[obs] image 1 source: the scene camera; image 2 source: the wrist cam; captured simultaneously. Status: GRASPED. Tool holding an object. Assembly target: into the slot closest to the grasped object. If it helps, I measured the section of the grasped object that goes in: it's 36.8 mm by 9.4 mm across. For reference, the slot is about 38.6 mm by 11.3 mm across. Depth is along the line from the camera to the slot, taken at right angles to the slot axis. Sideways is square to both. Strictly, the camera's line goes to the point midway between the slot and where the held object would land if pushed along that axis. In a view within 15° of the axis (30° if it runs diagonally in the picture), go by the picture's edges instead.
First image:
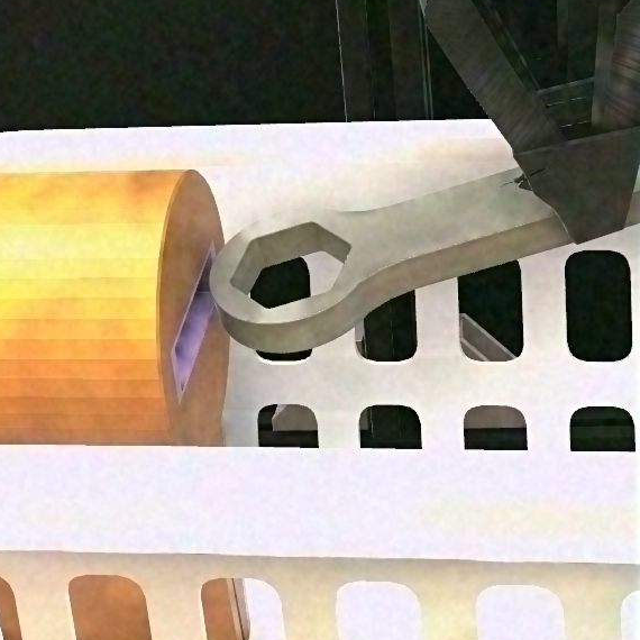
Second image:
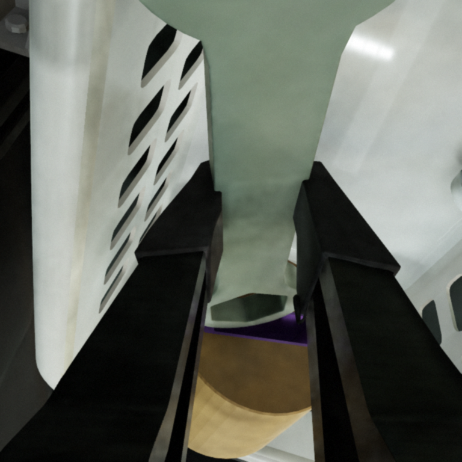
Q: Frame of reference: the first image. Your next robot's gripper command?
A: Tilt the object's rear end 16 degrees down in the image and 8 degrees toward the camera, pivoting on its leading end. Roll it 10 degrees clockwise, as seen from its rear end. Move the object 3.7 mm down in the image and 8.3 mm toward the camera. Then guide it straight in.

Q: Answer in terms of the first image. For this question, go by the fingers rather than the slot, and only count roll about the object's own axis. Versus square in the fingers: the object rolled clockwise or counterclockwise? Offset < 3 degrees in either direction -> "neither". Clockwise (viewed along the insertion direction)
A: counterclockwise
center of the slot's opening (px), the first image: (196, 319)
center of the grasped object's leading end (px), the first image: (214, 302)
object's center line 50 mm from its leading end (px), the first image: (434, 238)
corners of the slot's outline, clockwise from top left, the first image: (210, 250), (217, 293), (182, 391), (174, 347)
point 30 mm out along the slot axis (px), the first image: (332, 319)
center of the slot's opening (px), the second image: (265, 324)
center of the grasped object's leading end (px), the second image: (243, 314)
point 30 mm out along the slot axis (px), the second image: (297, 282)
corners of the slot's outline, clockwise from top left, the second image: (214, 302), (313, 317), (316, 345), (214, 331)
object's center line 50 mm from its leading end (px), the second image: (250, 253)
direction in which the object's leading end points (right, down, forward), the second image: [-0.02, 0.47, 0.88]
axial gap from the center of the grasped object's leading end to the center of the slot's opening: 2.1 mm
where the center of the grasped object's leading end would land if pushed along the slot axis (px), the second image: (242, 317)
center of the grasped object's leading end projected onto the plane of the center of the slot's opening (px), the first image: (205, 302)

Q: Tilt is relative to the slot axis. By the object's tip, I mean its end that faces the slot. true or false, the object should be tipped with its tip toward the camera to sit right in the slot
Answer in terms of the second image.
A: true

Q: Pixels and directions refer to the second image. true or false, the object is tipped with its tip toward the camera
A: false

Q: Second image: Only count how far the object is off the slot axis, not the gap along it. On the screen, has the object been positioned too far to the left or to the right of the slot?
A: It has been positioned too far to the left.
